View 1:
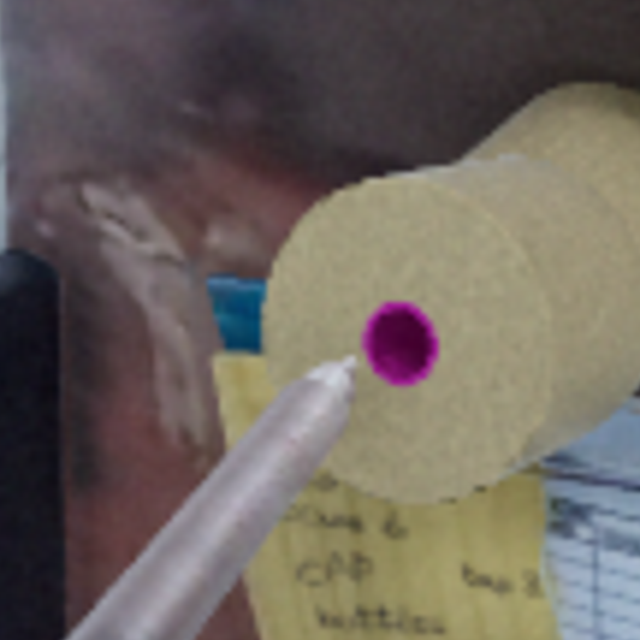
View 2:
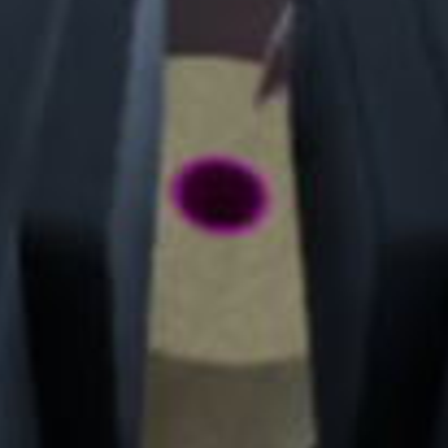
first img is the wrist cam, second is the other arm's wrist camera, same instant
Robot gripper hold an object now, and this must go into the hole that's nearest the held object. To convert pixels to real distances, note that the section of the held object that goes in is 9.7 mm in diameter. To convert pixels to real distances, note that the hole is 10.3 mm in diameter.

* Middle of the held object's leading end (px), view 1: [353, 360]
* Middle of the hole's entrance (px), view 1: [400, 344]
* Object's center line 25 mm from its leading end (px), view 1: [302, 424]
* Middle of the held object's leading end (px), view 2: [256, 105]
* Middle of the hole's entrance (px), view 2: [220, 194]
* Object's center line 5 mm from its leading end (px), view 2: [274, 83]
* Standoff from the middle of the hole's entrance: 16.7 mm
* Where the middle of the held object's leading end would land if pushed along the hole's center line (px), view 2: [233, 192]
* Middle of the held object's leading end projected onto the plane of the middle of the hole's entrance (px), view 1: [410, 340]
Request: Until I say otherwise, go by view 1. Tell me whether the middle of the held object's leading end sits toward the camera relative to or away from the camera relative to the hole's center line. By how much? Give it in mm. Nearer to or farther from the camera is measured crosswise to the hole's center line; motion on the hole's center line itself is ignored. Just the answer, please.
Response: 1.8 mm toward
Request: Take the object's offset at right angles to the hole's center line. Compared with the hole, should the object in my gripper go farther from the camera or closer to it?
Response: It should go farther from the camera.
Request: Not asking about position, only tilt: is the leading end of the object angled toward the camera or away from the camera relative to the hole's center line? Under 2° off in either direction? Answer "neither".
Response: Away
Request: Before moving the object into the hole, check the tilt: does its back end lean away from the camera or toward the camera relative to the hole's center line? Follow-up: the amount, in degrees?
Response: 11° toward
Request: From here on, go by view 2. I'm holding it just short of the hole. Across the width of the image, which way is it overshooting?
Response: To the right.
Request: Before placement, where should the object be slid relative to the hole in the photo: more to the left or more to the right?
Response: It should be slid more to the left.
